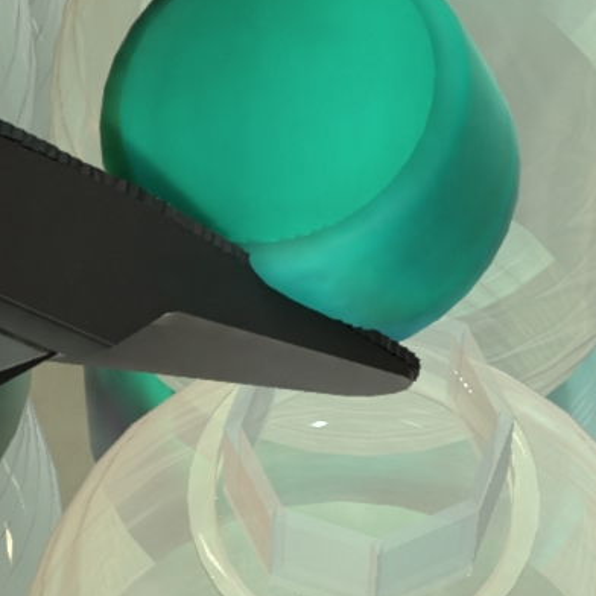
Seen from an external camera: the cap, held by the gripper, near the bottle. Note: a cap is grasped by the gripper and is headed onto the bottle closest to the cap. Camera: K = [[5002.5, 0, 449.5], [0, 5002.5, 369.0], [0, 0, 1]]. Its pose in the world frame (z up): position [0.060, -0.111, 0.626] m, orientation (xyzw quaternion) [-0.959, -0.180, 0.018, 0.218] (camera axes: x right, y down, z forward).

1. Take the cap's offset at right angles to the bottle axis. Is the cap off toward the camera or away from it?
away

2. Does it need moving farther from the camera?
No.

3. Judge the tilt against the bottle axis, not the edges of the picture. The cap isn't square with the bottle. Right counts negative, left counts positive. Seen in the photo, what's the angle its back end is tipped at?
17°

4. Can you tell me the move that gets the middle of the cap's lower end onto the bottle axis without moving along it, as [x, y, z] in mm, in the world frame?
[4.7, -2.2, 0.0]

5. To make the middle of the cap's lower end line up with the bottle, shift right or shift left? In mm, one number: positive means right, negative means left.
3.8

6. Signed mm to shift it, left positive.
-3.8 mm

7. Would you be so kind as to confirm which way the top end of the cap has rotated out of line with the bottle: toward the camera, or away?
Toward

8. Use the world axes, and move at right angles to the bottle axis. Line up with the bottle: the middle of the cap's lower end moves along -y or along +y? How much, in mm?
2.2 mm -y
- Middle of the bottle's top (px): [369, 420]
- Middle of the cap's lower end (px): [338, 188]
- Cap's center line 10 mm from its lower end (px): [303, 135]
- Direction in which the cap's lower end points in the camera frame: [0.26, 0.39, 0.89]
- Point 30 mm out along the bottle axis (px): [379, 268]
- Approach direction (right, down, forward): [-0.04, 0.42, 0.90]
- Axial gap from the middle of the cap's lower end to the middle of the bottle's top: 37.0 mm
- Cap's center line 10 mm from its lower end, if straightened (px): [341, 131]
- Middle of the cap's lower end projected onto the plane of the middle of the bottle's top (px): [328, 381]
